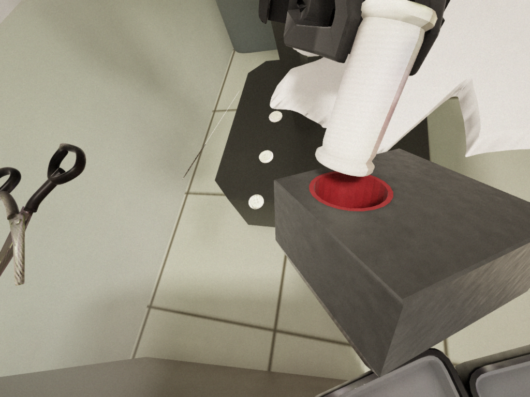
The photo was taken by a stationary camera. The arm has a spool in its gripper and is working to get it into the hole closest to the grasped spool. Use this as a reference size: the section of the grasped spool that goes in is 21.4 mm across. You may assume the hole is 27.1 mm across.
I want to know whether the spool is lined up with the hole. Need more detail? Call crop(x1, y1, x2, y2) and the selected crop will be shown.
crop(140, 0, 470, 330)
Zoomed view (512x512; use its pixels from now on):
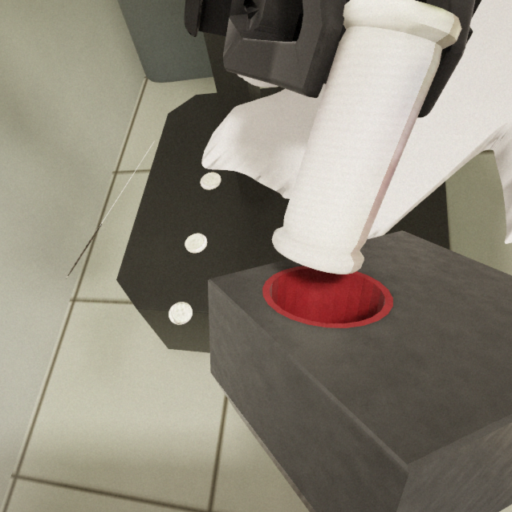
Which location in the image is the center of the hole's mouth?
[325, 292]
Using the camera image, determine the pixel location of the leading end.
[314, 255]
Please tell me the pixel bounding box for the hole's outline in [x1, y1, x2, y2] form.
[269, 268, 384, 323]
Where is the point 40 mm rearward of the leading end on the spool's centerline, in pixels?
[383, 69]
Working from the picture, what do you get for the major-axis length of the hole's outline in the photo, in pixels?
116 px
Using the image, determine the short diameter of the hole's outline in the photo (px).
54 px
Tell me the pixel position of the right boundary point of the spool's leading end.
[359, 269]
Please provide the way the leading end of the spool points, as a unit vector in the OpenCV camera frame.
[-0.22, 0.87, 0.45]
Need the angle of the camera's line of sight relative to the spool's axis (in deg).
74°
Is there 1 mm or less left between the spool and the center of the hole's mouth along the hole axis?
no
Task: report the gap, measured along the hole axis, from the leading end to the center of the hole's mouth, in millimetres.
9 mm
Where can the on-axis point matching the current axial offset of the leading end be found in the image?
[330, 258]
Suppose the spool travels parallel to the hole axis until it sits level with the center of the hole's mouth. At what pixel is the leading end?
[310, 289]
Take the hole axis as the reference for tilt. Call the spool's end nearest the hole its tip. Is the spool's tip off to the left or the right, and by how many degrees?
The left, 13°
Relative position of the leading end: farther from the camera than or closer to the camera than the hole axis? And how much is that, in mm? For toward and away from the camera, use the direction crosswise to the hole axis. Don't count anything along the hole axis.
farther, 1 mm
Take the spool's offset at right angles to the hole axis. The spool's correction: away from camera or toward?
Toward the camera.
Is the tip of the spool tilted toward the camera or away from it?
toward
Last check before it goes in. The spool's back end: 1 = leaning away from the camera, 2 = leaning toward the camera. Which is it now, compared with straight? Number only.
1
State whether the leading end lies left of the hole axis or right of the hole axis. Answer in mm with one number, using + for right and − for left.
-4
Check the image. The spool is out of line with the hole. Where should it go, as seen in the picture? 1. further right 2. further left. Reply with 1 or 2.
1
